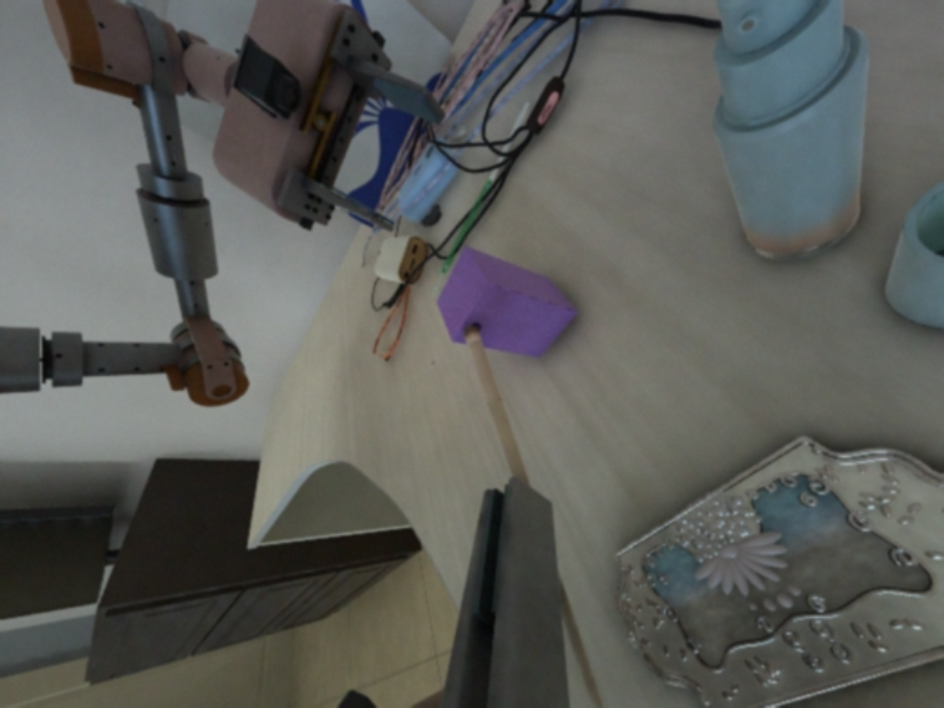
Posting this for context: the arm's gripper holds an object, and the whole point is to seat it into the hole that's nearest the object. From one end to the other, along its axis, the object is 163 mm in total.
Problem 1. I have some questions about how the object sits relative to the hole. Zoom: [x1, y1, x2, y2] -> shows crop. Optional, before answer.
[400, 260, 550, 410]
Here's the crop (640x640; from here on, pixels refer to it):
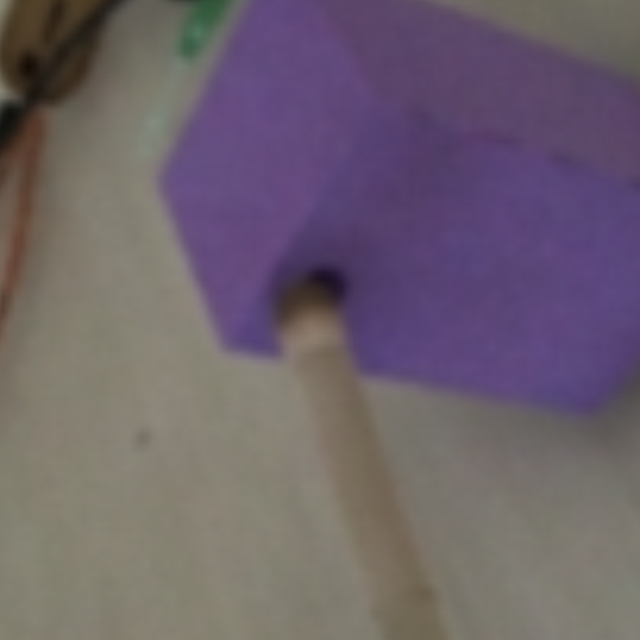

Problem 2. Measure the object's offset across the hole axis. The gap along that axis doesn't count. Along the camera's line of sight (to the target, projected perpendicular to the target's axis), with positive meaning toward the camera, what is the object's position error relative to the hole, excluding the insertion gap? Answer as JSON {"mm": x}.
{"mm": 4.1}

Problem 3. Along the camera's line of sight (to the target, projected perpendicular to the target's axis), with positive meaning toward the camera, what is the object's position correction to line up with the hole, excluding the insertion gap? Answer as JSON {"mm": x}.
{"mm": -4.1}

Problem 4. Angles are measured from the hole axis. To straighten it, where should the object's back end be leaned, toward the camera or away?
It should be leaned toward the camera.

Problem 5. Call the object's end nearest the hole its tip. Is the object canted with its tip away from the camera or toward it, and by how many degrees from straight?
Tip toward the camera, 8°

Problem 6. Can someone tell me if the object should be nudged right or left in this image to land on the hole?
It should be nudged right.

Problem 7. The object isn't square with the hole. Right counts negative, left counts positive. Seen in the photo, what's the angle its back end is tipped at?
5°

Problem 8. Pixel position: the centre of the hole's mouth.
[315, 296]

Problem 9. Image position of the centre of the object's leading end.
[296, 289]

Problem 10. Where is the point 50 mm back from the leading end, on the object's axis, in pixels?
[401, 600]

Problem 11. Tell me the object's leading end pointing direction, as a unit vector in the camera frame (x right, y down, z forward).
[-0.26, -0.81, 0.53]

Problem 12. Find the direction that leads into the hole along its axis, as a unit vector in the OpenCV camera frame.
[-0.31, -0.70, 0.64]

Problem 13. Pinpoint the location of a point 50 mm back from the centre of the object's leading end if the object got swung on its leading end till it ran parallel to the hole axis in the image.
[423, 563]

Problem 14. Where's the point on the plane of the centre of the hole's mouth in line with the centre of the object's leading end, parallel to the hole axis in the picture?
[293, 285]

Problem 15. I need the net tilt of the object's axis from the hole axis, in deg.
9°
